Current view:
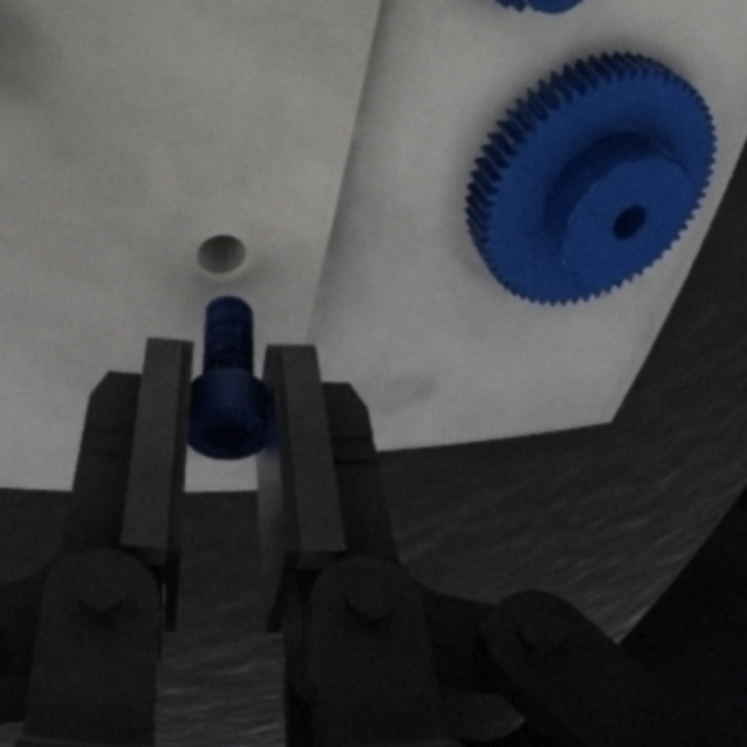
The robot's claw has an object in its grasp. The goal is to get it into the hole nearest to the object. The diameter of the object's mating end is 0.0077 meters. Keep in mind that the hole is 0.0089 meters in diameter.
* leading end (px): [229, 312]
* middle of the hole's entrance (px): [221, 255]
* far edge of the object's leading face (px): [232, 330]
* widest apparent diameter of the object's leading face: 48 px
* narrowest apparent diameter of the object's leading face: 35 px
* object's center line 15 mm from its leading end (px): [227, 377]
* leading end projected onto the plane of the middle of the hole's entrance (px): [214, 235]
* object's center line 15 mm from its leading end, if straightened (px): [242, 377]
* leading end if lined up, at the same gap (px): [237, 333]
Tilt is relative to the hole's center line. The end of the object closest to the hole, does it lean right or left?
It leans right.
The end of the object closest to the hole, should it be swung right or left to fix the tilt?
It should be swung left.
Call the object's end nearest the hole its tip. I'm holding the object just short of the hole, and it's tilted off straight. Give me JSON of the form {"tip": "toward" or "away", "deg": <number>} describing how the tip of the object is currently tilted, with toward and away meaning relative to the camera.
{"tip": "away", "deg": 2}
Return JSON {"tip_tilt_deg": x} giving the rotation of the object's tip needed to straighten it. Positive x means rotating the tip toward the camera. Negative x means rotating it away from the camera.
{"tip_tilt_deg": 2}
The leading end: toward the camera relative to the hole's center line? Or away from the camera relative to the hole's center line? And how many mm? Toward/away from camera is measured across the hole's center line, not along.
5.0 mm toward
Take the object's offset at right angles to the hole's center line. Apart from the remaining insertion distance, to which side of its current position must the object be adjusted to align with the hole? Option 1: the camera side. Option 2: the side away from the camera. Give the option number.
2
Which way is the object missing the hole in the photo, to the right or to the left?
It's missing it to the left.
